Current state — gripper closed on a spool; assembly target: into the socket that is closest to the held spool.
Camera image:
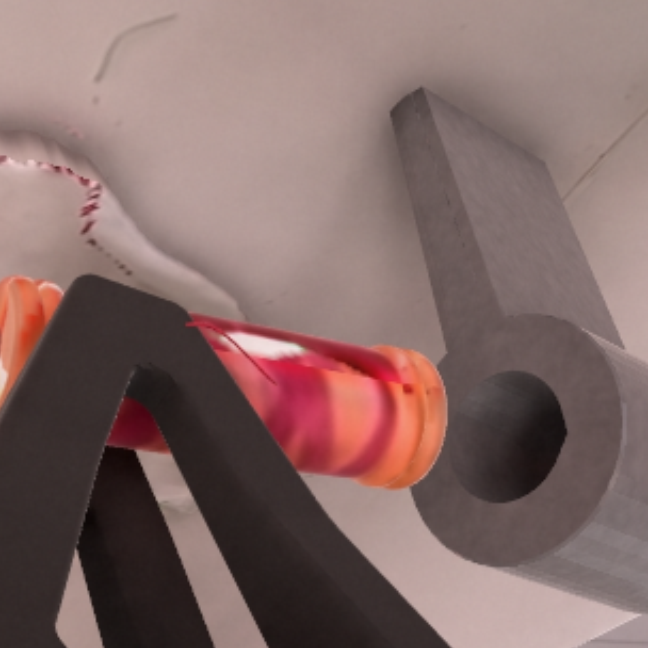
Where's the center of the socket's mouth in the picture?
(505, 435)
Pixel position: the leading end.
(407, 420)
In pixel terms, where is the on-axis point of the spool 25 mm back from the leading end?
(247, 393)
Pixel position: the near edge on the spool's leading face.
(448, 440)
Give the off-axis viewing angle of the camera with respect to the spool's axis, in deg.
54
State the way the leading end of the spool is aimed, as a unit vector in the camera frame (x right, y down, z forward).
[0.91, 0.19, 0.37]
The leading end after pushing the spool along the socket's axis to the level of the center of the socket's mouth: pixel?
(523, 466)
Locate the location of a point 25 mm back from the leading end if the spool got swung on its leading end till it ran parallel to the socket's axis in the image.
(275, 367)
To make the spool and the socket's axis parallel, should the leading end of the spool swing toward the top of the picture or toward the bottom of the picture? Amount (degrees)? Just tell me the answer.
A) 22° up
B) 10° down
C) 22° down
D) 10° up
B
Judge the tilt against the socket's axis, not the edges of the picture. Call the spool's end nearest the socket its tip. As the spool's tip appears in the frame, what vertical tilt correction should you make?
Tip tilted down
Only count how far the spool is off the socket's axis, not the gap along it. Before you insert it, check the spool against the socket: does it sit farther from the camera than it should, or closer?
Closer
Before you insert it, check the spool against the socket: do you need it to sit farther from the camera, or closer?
Farther
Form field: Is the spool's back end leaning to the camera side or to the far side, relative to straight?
The back end leans 10° to the far side.
